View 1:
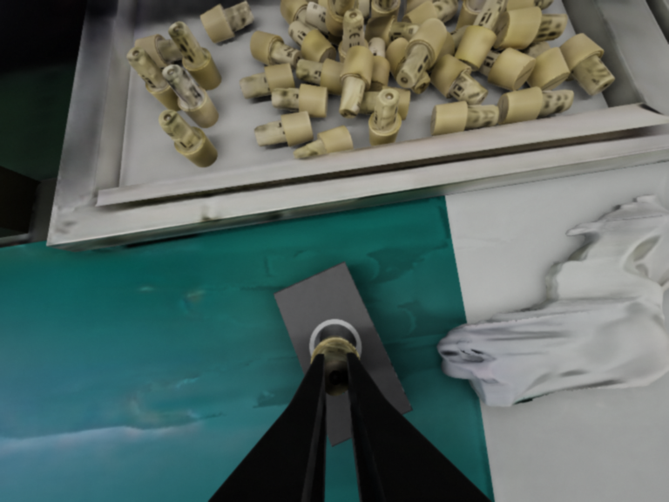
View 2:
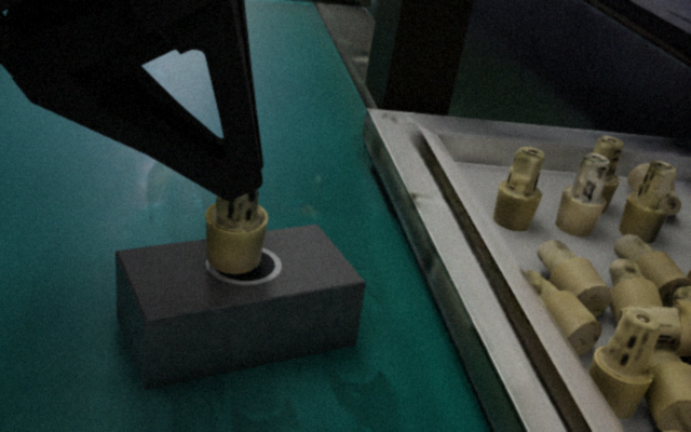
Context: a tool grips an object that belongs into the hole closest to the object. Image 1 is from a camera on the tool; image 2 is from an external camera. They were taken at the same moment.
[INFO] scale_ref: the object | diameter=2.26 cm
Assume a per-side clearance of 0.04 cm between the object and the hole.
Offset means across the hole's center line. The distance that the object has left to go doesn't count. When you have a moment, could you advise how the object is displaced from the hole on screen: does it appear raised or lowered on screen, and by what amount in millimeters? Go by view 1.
Lowered, 4.0 mm

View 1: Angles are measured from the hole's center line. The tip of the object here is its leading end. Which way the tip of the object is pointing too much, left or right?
It points too much to the left.

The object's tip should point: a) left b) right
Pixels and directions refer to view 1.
b

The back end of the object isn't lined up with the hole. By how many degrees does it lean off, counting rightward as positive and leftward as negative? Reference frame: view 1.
+5.0°
